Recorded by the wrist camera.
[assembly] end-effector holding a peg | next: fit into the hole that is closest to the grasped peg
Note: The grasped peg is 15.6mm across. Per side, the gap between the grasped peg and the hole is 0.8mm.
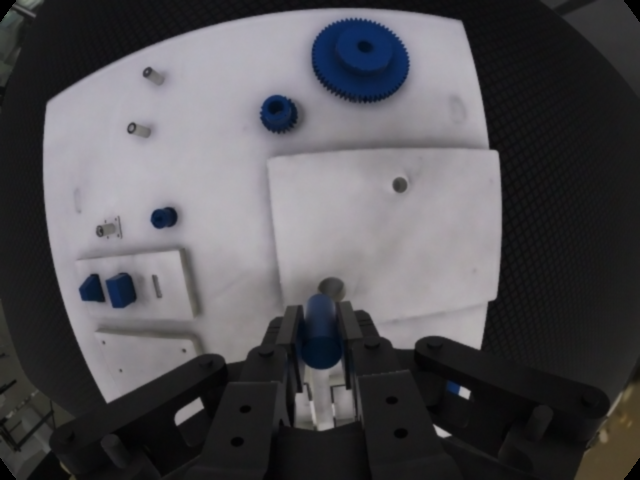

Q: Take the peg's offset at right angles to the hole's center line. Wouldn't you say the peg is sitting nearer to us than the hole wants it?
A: No

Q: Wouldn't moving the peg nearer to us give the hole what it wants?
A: Yes

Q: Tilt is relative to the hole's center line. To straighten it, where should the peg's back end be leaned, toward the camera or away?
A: It should be leaned away from the camera.

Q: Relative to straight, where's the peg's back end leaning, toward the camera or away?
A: It's leaning toward the camera.

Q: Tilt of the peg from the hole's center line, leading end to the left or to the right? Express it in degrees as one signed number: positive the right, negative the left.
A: 0

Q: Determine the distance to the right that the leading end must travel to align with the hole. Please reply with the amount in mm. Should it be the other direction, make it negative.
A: 7.5

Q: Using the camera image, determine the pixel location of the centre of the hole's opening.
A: (331, 291)

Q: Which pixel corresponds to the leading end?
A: (320, 306)

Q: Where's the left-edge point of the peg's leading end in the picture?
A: (306, 308)

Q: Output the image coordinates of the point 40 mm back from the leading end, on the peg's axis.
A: (321, 342)

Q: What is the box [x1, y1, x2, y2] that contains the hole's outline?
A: [317, 277, 346, 304]

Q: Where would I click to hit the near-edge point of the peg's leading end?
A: (318, 293)

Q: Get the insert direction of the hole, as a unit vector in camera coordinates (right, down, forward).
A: [-0.02, -0.17, 0.99]

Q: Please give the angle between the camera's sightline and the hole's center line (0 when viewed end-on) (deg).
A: 21 degrees

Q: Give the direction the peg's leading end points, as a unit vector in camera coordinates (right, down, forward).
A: [-0.01, -0.14, 0.99]

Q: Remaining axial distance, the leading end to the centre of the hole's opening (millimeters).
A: 14.7 mm

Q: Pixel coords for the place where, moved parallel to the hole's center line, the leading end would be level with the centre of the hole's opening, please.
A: (319, 296)

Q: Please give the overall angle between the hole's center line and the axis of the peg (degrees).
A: 2 degrees
